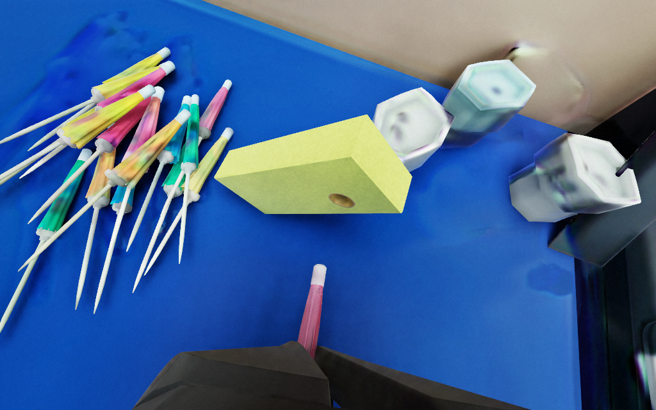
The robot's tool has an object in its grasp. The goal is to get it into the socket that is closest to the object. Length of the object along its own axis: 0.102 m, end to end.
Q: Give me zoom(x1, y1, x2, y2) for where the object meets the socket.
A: zoom(220, 160, 420, 360)
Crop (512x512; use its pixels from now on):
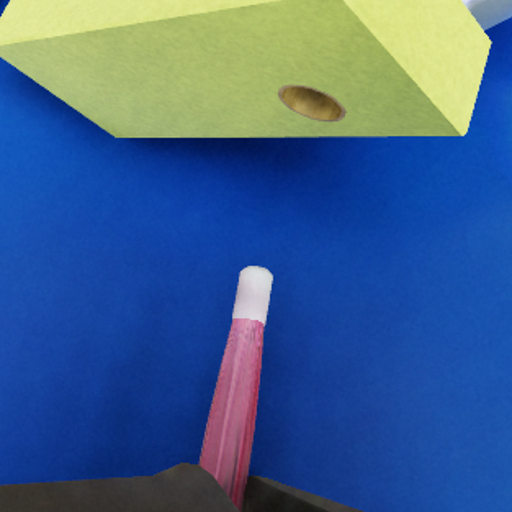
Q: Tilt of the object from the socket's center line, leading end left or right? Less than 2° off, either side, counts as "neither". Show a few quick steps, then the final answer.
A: Leading end at [257, 268]
20 mm back along its center line: [234, 405]
If it were straight, that would be at [210, 399]
The difference has a component of 24.2 px right
At about 7.06 px/mm, that's 24.2 / 7.06 = 3.4 mm
Its back end leans asin(3.4 / 20) = 10° that way, so its leading end points left
Answer: left
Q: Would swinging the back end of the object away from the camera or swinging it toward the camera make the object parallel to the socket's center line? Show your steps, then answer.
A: If it were straight, the object would be seen about 77° from end-on
It's seen about 73° from end-on
Its back end leans 77 - 73 = 4° toward the camera, so its leading end points away from the camera
Answer: away
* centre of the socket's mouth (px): [311, 103]
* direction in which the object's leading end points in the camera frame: [0.16, -0.87, 0.46]
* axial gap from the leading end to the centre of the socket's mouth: 29.1 mm
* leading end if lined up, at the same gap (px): [251, 266]
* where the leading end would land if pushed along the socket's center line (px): [317, 105]
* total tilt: 11°
